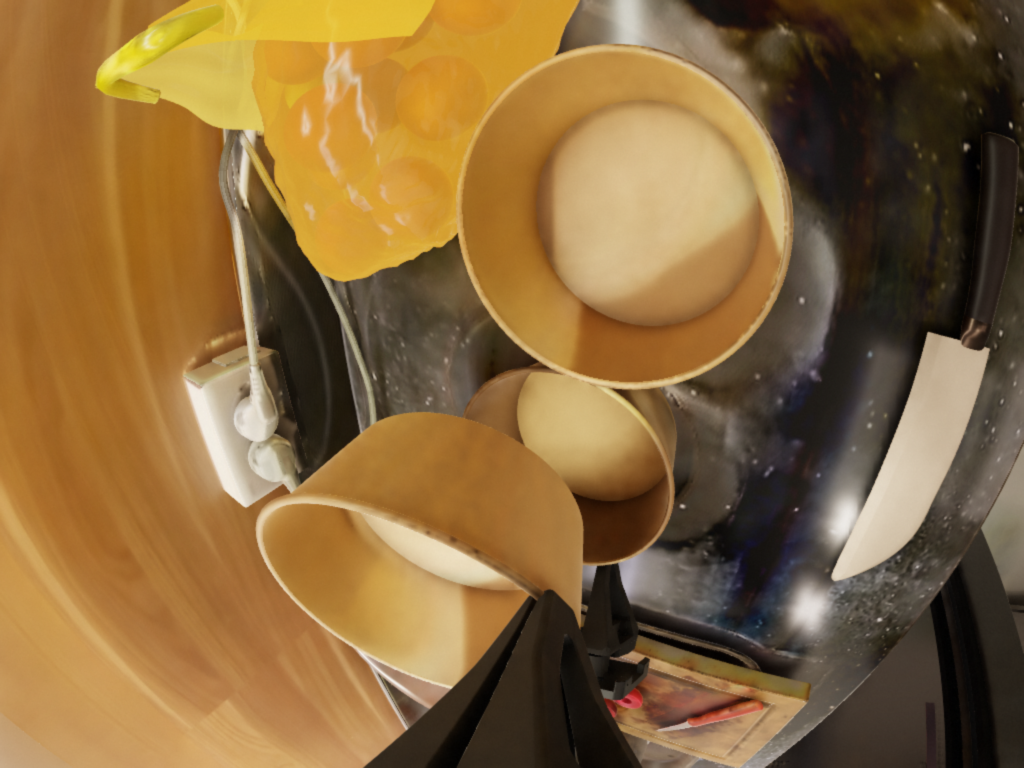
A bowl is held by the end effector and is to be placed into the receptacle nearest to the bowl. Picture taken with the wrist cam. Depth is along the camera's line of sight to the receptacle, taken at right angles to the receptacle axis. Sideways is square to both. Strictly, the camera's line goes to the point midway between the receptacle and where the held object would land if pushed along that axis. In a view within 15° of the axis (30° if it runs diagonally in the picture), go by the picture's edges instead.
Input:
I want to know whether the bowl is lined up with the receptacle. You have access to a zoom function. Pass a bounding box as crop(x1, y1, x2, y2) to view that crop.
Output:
crop(320, 170, 850, 700)
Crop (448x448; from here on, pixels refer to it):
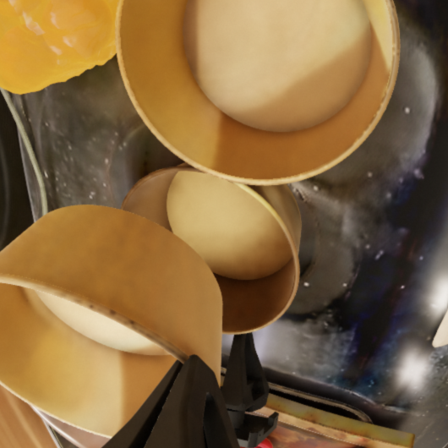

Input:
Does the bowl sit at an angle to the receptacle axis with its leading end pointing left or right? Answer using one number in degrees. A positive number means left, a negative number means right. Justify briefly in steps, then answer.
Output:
Leading end at [117, 291]
50 mm back along its center line: [82, 363]
If it were straight, that would be at [59, 348]
The difference has a component of 27.1 px right
At about 2.05 px/mm, that's 27.1 / 2.05 = 13.2 mm
Its rear end leans asin(13.2 / 50) = 15° that way, so its leading end points left
=> 15

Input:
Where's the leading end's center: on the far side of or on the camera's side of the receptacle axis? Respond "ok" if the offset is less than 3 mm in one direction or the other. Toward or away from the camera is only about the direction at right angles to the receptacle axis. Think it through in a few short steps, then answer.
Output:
Leading end at [117, 291], receptacle at [199, 261]
Gap along the axis ≈ 69.9 mm
Pushed straight in, it lands at [174, 232]
Its miss has a component of 6.3 px towards the camera
Scale that way ≈ 1.05 px/mm
Offset = 6.3 / 1.05 = 6.0 mm
=> camera's side

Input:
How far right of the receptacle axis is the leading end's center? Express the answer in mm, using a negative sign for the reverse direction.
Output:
-26.6
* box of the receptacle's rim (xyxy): [120, 171, 294, 332]
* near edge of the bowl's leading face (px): [164, 226]
